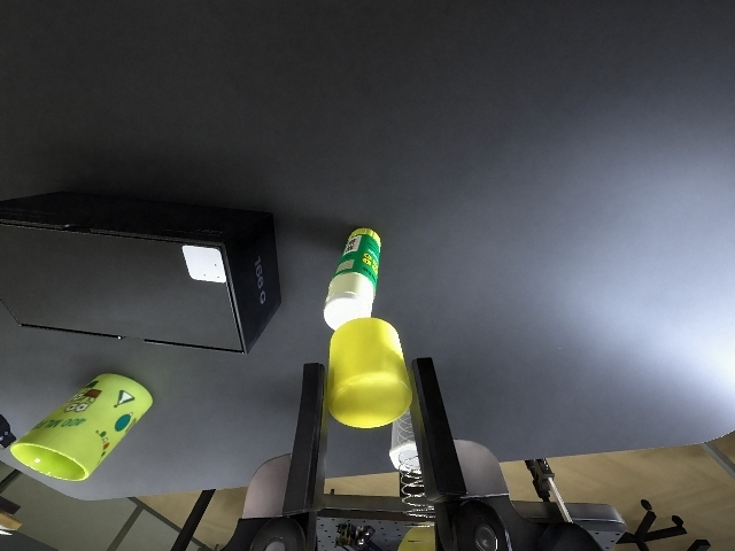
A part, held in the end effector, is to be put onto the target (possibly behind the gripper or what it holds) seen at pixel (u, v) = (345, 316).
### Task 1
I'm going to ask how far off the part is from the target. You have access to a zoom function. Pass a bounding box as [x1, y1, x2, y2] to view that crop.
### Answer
[290, 230, 510, 450]
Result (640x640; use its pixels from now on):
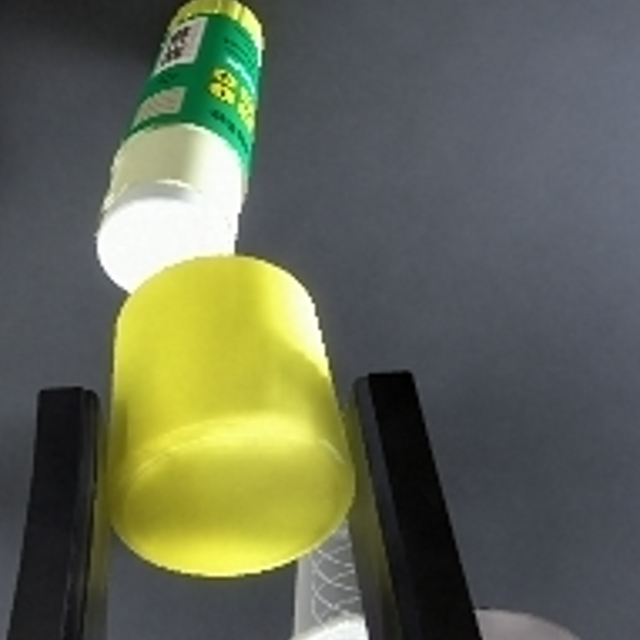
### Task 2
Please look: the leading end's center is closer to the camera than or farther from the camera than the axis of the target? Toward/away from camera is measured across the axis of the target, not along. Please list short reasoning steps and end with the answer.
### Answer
Leading end at (216, 332), target at (160, 253)
Gap along the axis ≈ 23.8 mm
Pushed straight on, it lands at (228, 239)
Its miss has a component of 26.7 px closer to the camera
Scale that way ≈ 4.28 px/mm
Offset = 26.7 / 4.28 = 6.2 mm
Answer: closer
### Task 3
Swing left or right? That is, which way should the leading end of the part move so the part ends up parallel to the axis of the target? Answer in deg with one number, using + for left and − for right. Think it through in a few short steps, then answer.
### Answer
Leading end at (216, 332)
20 mm back along its center line: (226, 442)
If it were straight, that would be at (202, 441)
The difference has a component of 23.7 px right
At about 7.66 px/mm, that's 23.7 / 7.66 = 3.1 mm
Its back end leans asin(3.1 / 20) = 9° that way, so its leading end points left
Answer: -9
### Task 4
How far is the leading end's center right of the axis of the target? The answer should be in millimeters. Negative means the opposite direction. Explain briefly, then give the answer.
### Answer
Leading end at (216, 332), target at (160, 253)
Gap along the axis ≈ 23.8 mm
Pushed straight on, it lands at (228, 239)
Its miss has a component of 63.8 px right
Scale that way ≈ 5.4 px/mm
Offset = 63.8 / 5.4 = 11.8 mm
Answer: 11.8
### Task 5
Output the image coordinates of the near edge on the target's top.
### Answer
(169, 199)
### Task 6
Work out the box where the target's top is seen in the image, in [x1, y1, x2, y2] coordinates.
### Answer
[95, 198, 227, 304]
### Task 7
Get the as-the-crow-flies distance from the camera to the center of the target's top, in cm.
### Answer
13.8 cm
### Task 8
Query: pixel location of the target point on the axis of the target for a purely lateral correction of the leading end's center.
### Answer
(137, 346)
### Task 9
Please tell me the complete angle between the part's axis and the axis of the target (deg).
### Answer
9
